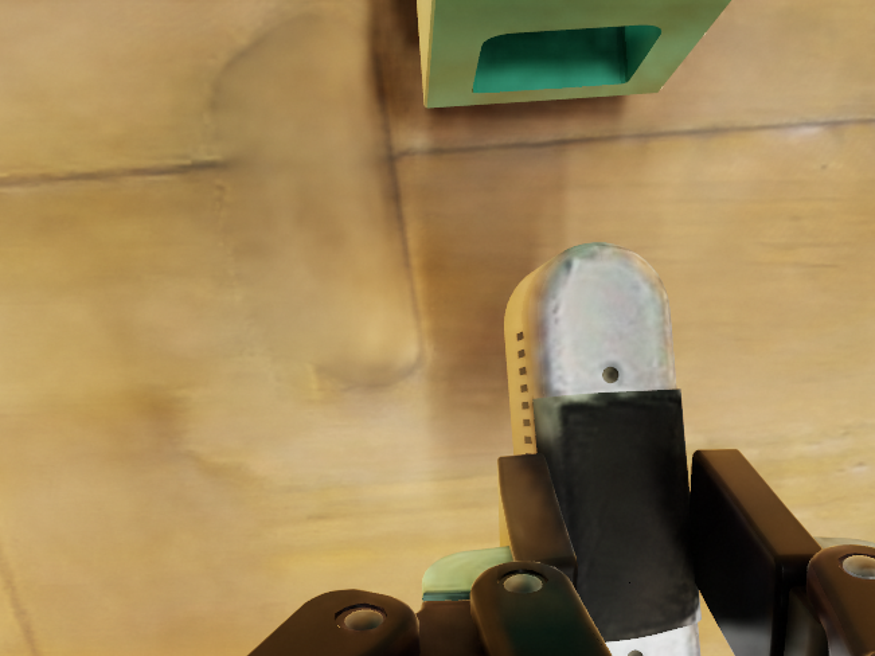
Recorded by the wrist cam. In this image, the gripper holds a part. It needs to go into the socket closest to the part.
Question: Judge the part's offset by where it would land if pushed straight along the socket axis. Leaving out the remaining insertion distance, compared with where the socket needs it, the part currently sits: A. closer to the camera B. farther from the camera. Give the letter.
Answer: B

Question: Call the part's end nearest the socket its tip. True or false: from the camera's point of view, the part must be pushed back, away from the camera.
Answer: False

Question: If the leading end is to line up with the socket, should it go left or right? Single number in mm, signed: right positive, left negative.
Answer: -0.4

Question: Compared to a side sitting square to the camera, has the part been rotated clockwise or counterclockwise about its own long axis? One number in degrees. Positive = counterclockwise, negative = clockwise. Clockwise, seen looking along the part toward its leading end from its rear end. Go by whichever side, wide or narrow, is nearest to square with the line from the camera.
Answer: -16

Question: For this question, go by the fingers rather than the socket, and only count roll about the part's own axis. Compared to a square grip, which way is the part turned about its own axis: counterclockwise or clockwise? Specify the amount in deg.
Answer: clockwise, 6°

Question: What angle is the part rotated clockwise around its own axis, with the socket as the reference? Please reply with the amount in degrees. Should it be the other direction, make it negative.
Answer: +5
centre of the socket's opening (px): [561, 61]
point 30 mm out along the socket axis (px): [575, 239]
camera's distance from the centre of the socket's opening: 18.1 cm
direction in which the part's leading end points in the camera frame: [-0.08, -1.00, 0.03]
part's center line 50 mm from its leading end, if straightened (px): [600, 547]
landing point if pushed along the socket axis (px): [564, 66]
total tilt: 1°
